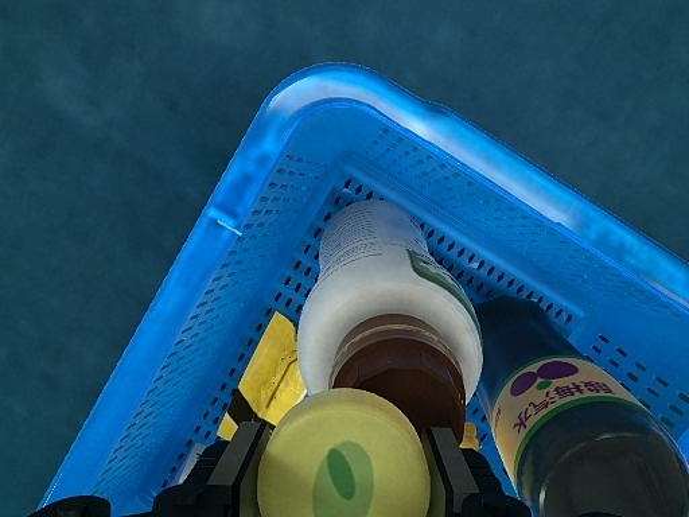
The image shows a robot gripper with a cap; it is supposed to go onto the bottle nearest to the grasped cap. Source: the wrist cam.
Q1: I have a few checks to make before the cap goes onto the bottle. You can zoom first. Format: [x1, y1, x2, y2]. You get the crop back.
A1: [110, 107, 520, 517]
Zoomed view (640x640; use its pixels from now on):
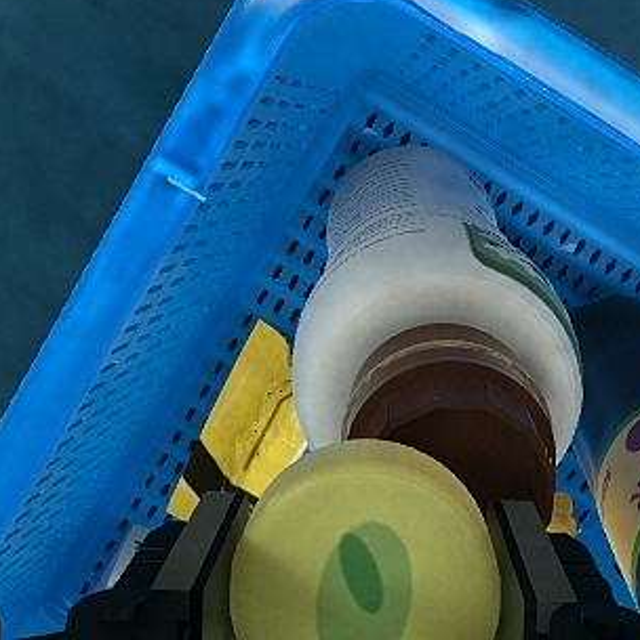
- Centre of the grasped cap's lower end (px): (366, 559)
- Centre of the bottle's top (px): (456, 492)
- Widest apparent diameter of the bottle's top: 201 px
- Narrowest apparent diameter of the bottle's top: 181 px
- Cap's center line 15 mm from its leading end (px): (364, 598)
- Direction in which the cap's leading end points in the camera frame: [0.03, -0.03, 1.00]
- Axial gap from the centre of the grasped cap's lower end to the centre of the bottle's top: 9.4 mm
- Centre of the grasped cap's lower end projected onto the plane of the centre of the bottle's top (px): (367, 528)
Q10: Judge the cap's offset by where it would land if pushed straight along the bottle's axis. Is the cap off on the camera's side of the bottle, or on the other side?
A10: the other side
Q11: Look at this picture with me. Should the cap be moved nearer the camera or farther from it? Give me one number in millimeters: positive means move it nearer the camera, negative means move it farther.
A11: +5.6 mm
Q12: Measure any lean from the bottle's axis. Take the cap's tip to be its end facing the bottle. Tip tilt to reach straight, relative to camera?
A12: 11° toward the camera.
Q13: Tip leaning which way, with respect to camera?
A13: Away from the camera.
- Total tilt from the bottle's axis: 11 deg
